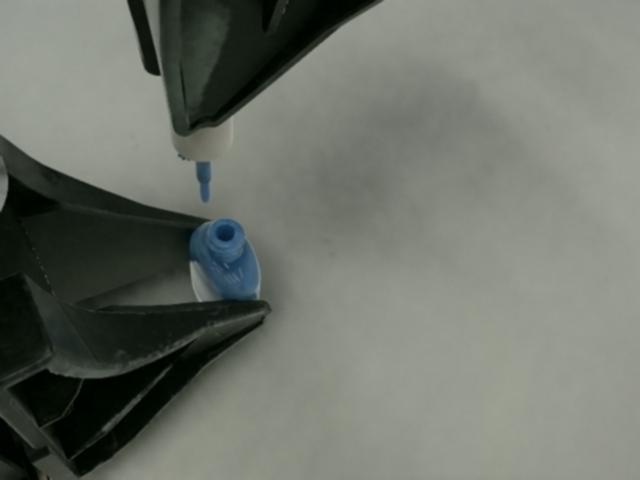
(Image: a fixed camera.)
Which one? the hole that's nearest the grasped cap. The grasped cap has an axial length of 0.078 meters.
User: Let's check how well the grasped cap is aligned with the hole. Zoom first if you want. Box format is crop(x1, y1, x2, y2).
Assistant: crop(130, 140, 250, 260)
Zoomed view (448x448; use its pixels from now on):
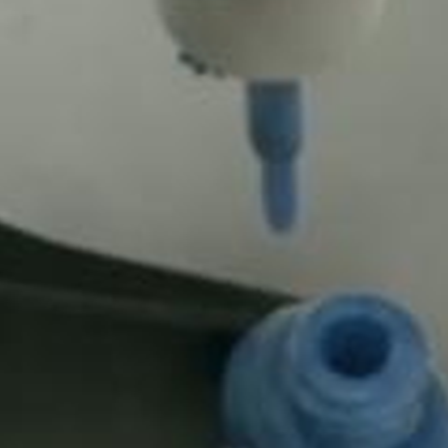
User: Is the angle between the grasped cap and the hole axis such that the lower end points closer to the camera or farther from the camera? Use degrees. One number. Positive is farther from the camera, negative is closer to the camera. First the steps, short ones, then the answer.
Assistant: Lower end at (281, 229)
30 mm back along its center line: (270, 23)
If it were straight, that would be at (273, 20)
The difference has a component of 2.9 px closer to the camera
At about 10.88 px/mm, that's 2.9 / 10.88 = 0.3 mm
Its top leans asin(0.3 / 30) = 1° that way, so its lower end points farther from the camera
Answer: 1
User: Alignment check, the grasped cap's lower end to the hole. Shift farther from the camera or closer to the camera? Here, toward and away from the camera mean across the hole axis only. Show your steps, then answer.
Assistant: Lower end at (281, 229), hole at (355, 345)
Gap along the axis ≈ 6.9 mm
Pushed straight in, it lands at (283, 269)
Its miss has a component of 76.5 px farther from the camera
Scale that way ≈ 9.89 px/mm
Offset = 76.5 / 9.89 = 7.7 mm
Answer: Closer
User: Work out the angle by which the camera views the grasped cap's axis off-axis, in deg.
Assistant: 31 degrees
